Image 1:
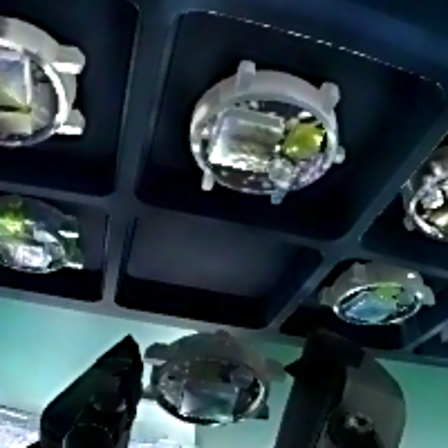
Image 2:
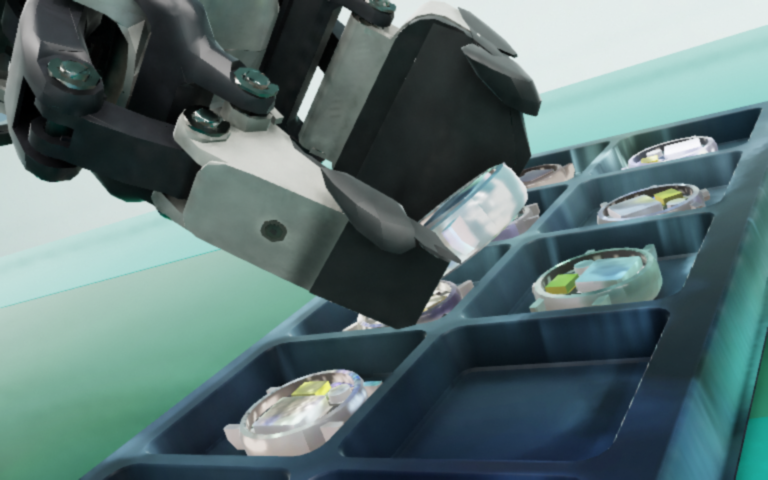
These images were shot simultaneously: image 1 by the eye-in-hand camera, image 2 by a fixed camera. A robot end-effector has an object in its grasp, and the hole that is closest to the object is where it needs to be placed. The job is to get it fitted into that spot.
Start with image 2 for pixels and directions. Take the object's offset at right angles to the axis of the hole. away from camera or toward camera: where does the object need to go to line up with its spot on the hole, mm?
toward camera, 3 mm
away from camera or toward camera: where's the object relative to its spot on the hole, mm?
away from camera, 3 mm
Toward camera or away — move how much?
3 mm toward the camera.
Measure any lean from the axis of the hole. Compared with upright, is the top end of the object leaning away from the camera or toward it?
away
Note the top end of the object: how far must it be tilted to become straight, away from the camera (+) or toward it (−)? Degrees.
-7.2°
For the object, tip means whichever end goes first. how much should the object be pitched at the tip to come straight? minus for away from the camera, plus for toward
-7.2°
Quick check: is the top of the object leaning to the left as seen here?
Yes.
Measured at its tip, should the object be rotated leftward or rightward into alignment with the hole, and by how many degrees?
Leftward, 20.2°
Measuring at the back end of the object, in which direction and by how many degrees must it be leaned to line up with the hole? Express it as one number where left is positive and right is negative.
-20.2°
